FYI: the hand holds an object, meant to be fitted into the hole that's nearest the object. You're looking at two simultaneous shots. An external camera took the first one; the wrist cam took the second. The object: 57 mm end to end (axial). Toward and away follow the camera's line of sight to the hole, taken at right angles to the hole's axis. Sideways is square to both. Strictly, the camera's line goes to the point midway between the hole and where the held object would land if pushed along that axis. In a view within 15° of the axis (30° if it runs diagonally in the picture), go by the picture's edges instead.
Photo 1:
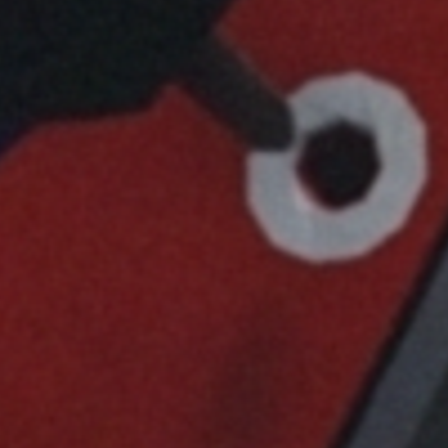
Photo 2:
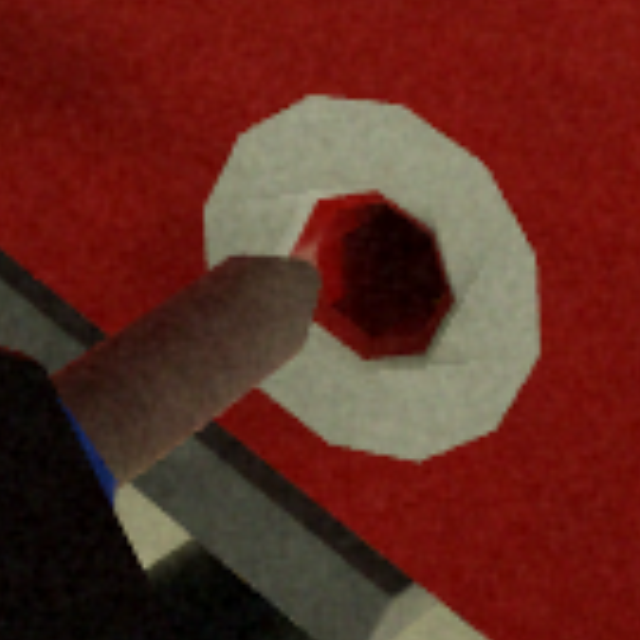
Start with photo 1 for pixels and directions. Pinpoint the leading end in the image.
(285,142)
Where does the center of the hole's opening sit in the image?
(335,166)
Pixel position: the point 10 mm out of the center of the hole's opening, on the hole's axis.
(293,133)
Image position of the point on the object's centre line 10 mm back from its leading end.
(242,101)
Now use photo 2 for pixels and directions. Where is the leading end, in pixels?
(304,276)
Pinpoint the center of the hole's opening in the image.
(364,279)
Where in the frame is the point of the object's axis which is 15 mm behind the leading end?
(152,383)
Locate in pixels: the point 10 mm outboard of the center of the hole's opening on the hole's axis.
(265,337)
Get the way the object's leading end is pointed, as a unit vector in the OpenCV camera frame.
[0.62, -0.28, 0.73]
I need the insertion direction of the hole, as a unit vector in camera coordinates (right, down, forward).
[0.66, -0.24, 0.71]
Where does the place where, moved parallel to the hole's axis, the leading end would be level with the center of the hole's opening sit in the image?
(370,238)
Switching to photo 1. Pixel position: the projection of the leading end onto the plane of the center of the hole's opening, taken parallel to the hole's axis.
(314,165)
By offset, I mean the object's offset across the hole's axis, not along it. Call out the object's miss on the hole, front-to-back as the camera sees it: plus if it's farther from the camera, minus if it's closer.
+2.1 mm
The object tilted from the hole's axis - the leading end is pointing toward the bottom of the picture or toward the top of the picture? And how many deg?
3.4° down
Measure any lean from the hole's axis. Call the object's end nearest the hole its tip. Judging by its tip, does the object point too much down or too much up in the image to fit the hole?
down
